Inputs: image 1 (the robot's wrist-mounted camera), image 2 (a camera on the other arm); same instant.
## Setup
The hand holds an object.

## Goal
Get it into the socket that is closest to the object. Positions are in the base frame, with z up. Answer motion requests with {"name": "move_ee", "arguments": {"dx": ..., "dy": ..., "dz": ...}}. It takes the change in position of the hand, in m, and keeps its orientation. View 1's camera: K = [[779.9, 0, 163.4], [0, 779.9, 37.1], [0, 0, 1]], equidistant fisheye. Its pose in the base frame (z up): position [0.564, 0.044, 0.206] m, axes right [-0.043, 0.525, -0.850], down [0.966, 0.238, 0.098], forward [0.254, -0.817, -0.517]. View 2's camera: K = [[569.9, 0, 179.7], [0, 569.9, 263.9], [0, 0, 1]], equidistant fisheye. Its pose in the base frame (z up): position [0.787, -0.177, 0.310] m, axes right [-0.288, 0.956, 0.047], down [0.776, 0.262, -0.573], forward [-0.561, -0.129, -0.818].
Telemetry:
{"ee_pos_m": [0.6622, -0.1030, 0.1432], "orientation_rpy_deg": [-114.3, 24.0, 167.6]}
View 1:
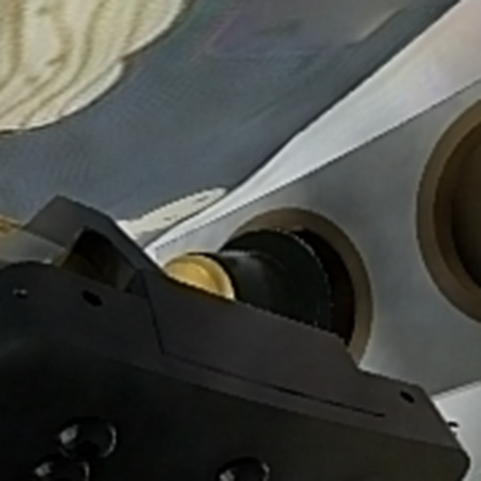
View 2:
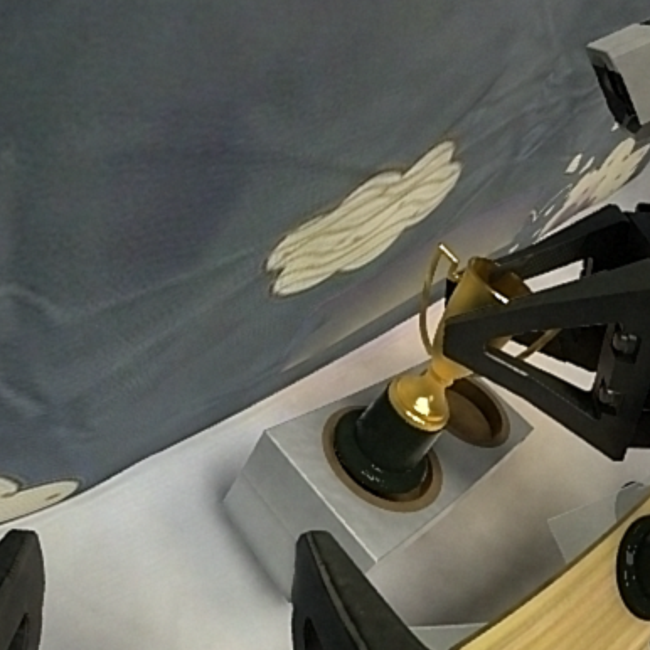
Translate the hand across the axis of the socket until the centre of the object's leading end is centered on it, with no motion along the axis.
{"name": "move_ee", "arguments": {"dx": -0.0010, "dy": 0.0040, "dz": -0.0009}}

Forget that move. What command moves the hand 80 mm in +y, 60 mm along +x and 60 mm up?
{"name": "move_ee", "arguments": {"dx": 0.0600, "dy": 0.0800, "dz": 0.0600}}
